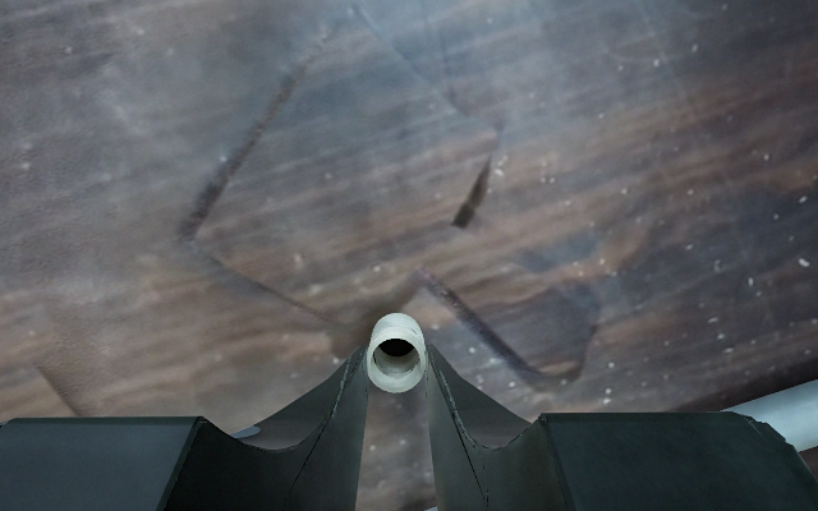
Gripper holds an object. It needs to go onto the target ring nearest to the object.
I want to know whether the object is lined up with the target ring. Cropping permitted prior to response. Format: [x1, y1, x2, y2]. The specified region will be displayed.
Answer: [330, 290, 460, 420]
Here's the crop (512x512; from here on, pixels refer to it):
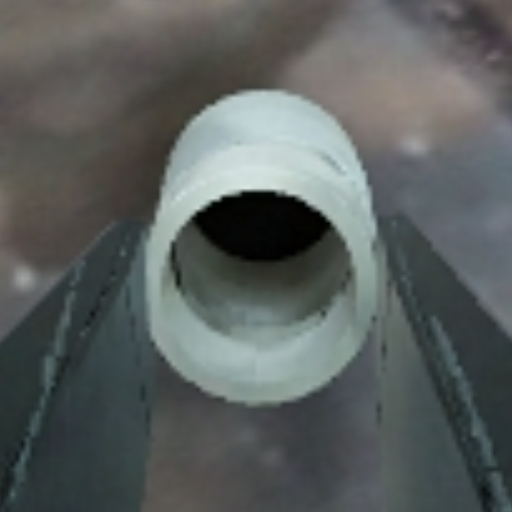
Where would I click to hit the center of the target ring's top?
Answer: (264, 243)
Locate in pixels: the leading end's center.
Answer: (262, 253)
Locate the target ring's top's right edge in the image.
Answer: (376, 246)
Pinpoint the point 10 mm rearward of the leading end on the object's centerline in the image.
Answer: (258, 285)
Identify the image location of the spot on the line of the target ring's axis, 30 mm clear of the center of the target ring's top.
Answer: (260, 381)
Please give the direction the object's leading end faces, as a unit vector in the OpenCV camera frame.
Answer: [0.00, -0.04, 1.00]
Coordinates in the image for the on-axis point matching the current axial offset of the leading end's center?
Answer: (264, 250)
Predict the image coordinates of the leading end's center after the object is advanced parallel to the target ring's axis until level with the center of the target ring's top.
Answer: (262, 245)
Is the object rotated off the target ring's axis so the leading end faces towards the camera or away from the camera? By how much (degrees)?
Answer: 5° away
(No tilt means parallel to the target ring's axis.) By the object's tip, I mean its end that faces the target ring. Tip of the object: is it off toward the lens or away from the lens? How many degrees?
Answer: Away from the lens, 5°
